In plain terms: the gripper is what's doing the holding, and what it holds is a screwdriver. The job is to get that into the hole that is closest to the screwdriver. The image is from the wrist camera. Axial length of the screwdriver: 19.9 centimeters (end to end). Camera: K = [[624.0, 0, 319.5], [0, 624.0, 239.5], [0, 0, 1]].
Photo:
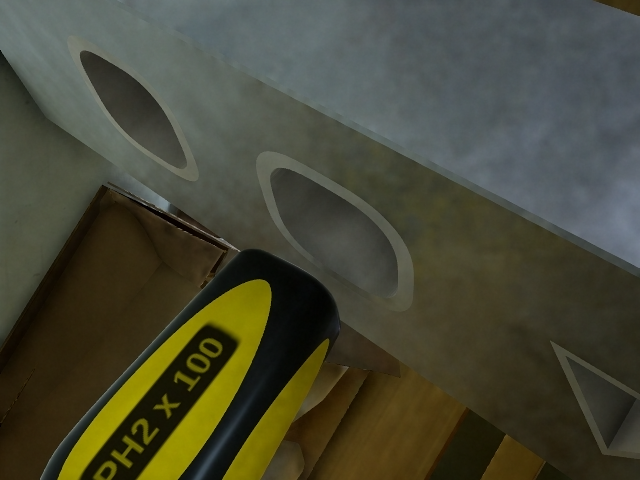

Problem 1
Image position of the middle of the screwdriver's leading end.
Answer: (298, 281)
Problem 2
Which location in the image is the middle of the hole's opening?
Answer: (333, 235)
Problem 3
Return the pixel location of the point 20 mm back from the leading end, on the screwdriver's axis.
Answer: (234, 369)
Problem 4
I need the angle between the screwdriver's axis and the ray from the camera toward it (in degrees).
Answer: 70
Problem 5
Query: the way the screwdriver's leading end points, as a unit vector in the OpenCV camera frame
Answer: [0.54, -0.74, 0.40]
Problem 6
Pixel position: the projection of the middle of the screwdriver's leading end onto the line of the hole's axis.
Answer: (310, 261)
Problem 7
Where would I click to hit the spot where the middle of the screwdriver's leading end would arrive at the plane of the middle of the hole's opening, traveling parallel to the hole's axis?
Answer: (319, 258)
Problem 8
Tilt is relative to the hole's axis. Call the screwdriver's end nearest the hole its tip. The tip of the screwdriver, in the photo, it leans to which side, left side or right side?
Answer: left
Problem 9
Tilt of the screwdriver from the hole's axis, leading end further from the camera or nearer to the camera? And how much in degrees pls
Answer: 3° further
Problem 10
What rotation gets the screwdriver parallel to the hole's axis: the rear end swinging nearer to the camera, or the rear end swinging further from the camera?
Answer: Further
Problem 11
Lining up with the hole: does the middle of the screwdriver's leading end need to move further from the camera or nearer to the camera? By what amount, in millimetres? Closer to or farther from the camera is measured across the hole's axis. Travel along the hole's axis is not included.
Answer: 12.7 mm nearer
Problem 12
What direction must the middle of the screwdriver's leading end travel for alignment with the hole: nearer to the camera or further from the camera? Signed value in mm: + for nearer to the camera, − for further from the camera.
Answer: 12.7
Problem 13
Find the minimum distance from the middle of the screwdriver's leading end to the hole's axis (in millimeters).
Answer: 12.8
